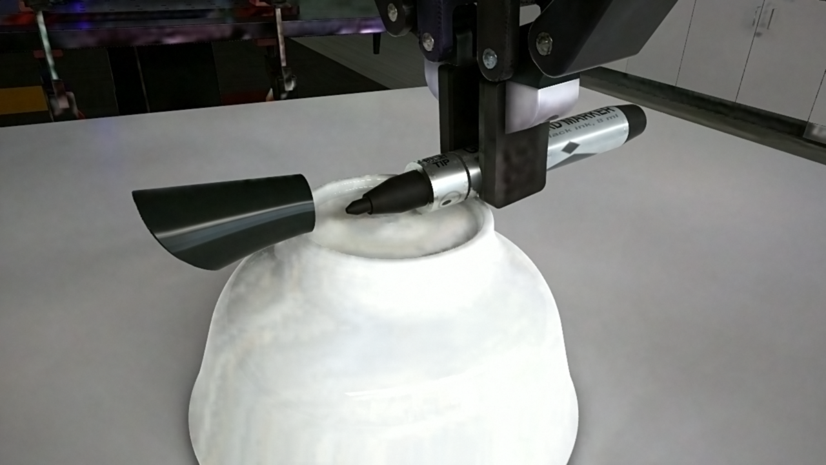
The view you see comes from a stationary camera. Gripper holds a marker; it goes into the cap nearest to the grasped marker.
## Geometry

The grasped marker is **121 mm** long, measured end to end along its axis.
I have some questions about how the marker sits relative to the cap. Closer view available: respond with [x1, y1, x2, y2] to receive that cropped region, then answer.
[280, 130, 480, 330]
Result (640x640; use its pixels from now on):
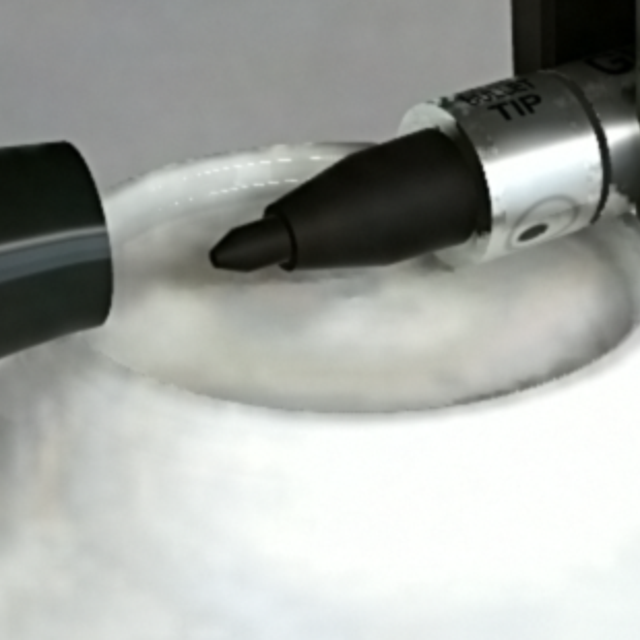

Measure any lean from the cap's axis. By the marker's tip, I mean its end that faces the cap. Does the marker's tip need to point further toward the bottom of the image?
No

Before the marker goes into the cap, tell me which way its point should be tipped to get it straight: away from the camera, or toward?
Away

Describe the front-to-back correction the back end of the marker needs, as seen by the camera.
Leaning toward the camera
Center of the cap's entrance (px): (79, 234)
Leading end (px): (210, 260)
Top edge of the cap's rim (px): (63, 153)
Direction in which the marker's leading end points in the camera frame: [-0.83, 0.30, -0.48]

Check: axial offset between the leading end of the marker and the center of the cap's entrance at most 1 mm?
No
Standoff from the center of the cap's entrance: 10.6 mm
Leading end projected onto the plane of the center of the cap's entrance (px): (90, 282)
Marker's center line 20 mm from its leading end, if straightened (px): (417, 220)
